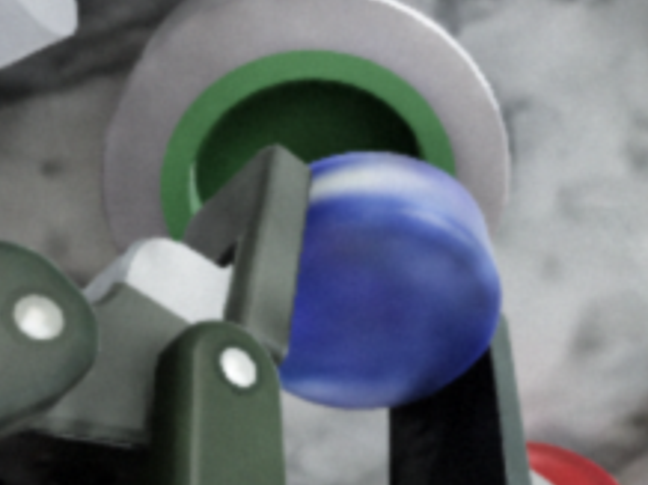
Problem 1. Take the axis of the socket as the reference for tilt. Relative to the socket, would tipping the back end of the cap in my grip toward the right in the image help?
Yes
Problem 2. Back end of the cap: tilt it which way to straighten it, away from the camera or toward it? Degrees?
Toward the camera, 8°
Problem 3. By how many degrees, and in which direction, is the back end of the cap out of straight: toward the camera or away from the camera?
8°, away from the camera
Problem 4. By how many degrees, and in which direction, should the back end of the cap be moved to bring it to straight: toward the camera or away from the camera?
8°, toward the camera
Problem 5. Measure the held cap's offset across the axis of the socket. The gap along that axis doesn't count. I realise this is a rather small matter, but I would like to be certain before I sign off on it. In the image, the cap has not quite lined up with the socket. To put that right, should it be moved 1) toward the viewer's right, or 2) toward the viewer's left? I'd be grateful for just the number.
2
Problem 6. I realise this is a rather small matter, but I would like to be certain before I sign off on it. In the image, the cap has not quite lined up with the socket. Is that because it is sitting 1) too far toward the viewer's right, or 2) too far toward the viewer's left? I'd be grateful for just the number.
1
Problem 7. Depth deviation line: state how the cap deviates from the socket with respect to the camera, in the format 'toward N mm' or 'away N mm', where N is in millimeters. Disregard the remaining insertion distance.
away 4 mm
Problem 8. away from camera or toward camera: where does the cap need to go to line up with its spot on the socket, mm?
toward camera, 4 mm
